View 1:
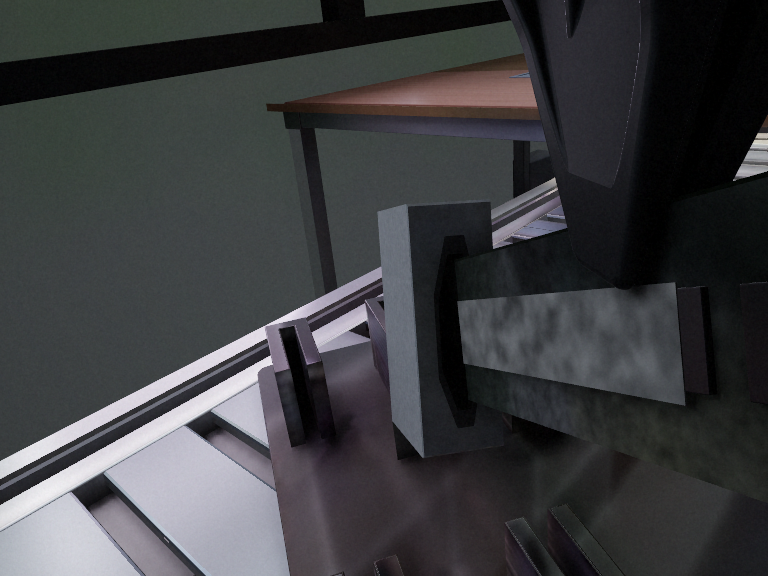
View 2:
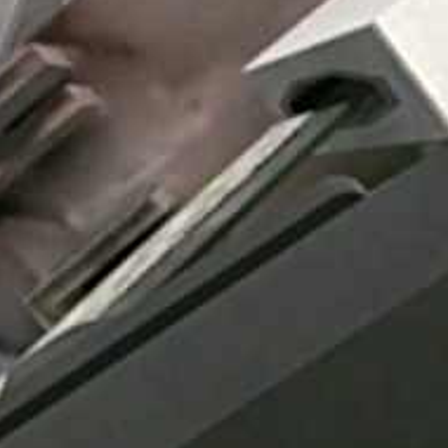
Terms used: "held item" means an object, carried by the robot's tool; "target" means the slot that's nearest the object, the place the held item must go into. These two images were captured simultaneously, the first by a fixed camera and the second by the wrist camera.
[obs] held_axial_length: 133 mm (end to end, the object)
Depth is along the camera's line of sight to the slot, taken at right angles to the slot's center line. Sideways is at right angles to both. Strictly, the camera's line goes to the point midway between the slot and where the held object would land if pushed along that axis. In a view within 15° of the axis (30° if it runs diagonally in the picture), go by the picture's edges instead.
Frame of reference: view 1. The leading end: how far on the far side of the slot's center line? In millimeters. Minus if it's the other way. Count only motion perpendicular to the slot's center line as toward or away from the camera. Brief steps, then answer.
View 1: leading end at (464, 329), slot at (458, 332)
View 2: leading end at (312, 117), slot at (331, 102)
Let g be the gap along the axis, d the offset away from view 1's camera, and s the offset downward in view 1
s ≈ -1.2 mm
In view 1 it looks 0.8 mm out along the axis: 0.37 g + 0.93 d + 0.01 s = 0.8
In view 2 it looks 3.9 mm out along the axis: 0.94 g + 0.21 d + 0.28 s = 3.9
Solving: g = 4.7 mm, d = -1.0 mm
So: -1.0
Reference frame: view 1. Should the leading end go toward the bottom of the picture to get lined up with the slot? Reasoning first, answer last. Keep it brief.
Leading end at (464, 329), slot at (458, 332)
Gap along the axis ≈ 4.8 mm
Pushed straight in, it lands at (457, 326)
Its miss has a component of 5.1 px toward the top of the picture
Scale that way ≈ 4.3 px/mm
Offset = 5.1 / 4.3 = 1.2 mm
So: Yes
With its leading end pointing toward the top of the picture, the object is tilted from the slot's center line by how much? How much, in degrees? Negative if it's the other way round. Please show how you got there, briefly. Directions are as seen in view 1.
Leading end at (464, 329)
50 mm back along its center line: (592, 334)
If it were straight, that would be at (586, 376)
The difference has a component of 41.1 px toward the top of the picture
At about 6.97 px/mm, that's 41.1 / 6.97 = 5.9 mm
Its rear end leans asin(5.9 / 50) = 7° that way, so its leading end points toward the bottom of the picture
So: -7
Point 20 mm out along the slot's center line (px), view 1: (493, 346)
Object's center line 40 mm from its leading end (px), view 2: (137, 280)
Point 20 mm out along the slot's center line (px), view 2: (241, 177)
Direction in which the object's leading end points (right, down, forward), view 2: [0.71, -0.64, 0.29]
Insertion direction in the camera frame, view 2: [0.76, -0.62, 0.18]
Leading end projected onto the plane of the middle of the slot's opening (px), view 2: (333, 99)
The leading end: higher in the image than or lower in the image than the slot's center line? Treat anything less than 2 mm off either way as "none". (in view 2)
none
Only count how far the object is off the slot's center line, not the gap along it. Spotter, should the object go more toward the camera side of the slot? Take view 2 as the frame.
No
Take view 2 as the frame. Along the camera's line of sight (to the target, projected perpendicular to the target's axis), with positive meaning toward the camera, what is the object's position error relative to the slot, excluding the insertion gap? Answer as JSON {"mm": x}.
{"mm": 1.5}
